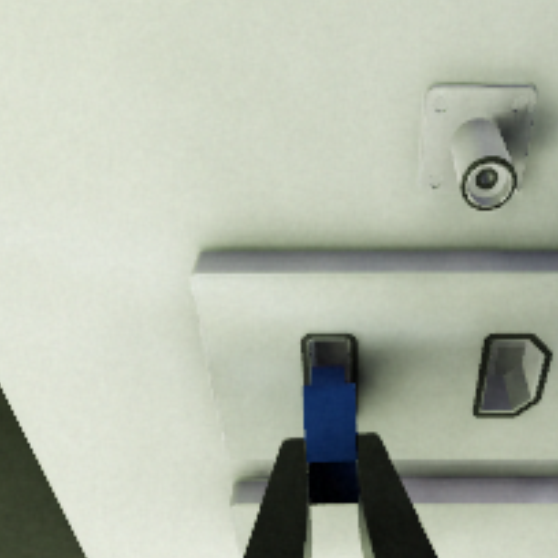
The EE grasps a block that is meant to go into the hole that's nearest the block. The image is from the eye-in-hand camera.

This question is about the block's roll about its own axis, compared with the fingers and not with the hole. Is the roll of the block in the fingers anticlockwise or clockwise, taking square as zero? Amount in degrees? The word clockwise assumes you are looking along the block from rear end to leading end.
1° clockwise

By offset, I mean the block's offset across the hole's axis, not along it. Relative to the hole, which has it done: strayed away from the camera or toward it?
away

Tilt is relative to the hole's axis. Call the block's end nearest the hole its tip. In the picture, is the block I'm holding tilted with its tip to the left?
Yes

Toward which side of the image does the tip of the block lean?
Left

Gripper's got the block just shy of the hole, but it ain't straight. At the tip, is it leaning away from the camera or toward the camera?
Away

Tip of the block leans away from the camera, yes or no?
Yes
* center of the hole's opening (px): (330, 379)
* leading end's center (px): (328, 403)
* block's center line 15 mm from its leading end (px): (330, 446)
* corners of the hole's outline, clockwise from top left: (309, 340), (348, 340), (349, 413), (314, 413)
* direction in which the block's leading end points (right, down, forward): [-0.07, -0.56, 0.82]
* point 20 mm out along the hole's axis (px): (327, 449)
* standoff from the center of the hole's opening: 4 mm
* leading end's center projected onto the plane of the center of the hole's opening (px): (328, 392)
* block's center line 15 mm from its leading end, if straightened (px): (325, 457)
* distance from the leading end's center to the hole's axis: 4 mm
